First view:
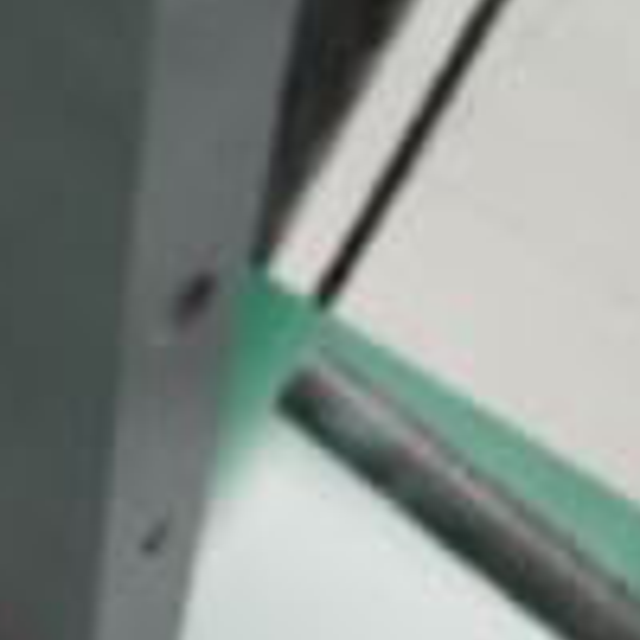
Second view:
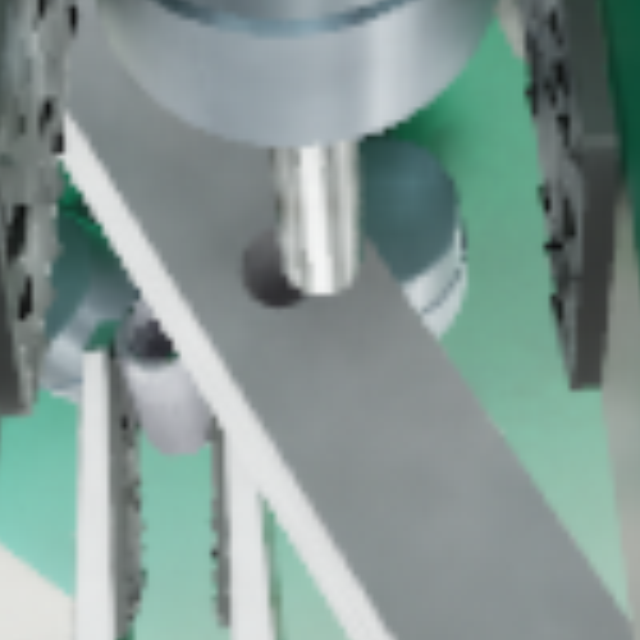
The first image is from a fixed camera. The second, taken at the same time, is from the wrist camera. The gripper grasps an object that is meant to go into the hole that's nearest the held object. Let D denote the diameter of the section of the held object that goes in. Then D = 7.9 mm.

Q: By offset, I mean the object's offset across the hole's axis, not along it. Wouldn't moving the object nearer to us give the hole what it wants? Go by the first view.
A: No

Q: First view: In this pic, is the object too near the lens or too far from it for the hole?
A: Too near

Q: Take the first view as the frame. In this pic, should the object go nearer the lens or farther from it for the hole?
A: Farther

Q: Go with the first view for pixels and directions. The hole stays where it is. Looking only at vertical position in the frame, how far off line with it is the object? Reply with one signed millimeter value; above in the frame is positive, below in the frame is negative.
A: +2 mm

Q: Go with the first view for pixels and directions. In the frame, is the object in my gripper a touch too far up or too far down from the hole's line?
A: up

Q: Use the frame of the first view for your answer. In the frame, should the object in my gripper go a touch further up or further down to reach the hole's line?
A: down
